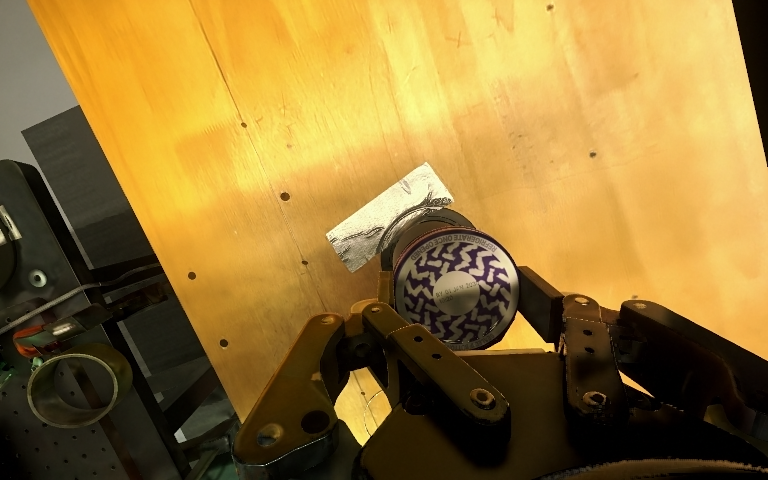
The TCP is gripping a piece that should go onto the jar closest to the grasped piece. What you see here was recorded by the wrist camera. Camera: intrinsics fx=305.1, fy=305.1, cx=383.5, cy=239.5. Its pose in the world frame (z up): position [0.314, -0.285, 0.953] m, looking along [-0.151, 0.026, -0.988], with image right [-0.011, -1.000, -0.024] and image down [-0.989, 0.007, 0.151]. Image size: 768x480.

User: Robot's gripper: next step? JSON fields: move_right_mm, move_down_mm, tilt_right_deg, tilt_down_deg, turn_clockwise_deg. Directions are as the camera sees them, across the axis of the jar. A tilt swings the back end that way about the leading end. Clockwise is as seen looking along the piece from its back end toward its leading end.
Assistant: {"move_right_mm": 10.1, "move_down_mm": 16.2, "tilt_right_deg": 0, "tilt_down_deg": -1, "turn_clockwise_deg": 0}

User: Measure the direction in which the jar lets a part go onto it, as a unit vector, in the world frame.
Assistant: [0.00, 0.00, -1.00]

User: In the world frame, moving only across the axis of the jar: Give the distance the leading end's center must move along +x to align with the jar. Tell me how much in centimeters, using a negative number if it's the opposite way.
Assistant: -1.63

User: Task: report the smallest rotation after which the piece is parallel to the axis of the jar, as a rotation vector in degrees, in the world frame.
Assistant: [0, 1, 0]

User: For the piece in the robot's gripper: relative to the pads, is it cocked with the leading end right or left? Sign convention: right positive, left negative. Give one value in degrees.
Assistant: 1
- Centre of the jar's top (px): (464, 307)
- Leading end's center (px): (453, 288)
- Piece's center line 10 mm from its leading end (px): (457, 294)
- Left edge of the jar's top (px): (413, 307)
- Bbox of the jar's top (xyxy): [414, 258, 515, 354]
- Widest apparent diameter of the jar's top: 104 px
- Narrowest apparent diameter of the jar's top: 96 px
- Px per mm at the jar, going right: 1.7
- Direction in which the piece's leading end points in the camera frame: [0.02, -0.17, 0.99]
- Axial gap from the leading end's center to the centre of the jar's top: 1.39 cm
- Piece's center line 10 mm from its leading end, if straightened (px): (456, 294)
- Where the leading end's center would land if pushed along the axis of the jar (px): (448, 280)
